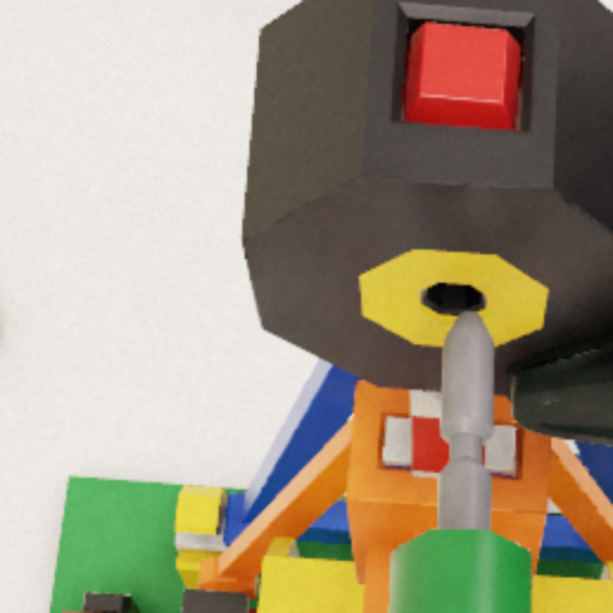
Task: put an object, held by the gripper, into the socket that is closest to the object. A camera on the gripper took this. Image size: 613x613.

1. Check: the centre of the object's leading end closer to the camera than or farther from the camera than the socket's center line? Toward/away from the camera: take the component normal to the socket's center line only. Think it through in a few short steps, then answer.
Leading end at (469, 317), socket at (453, 301)
Gap along the axis ≈ 3.2 mm
Pushed straight in, it lands at (470, 293)
Its miss has a component of 9.5 px closer to the camera
Scale that way ≈ 4.34 px/mm
Offset = 9.5 / 4.34 = 2.2 mm
Answer: closer

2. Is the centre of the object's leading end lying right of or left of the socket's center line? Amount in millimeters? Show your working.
Leading end at (469, 317), socket at (453, 301)
Gap along the axis ≈ 3.2 mm
Pushed straight in, it lands at (470, 293)
Its miss has a component of 16.6 px right
Scale that way ≈ 8.43 px/mm
Offset = 16.6 / 8.43 = 2.0 mm
Answer: right, 2.0 mm

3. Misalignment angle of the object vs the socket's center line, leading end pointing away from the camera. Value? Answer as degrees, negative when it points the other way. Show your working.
If it were straight, the object would be seen about 61° from end-on
It's seen about 51° from end-on
Its tail end leans 61 - 51 = 10° closer to the camera, so its leading end points farther from the camera
Answer: +10

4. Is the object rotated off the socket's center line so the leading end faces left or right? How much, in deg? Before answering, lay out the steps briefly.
Leading end at (469, 317)
30 mm back along its center line: (463, 537)
If it were straight, that would be at (459, 558)
The difference has a component of 2.9 px right
At about 8.99 px/mm, that's 2.9 / 8.99 = 0.3 mm
Its tail end leans asin(0.3 / 30) = 1° that way, so its leading end points left
Answer: left, 1 degree
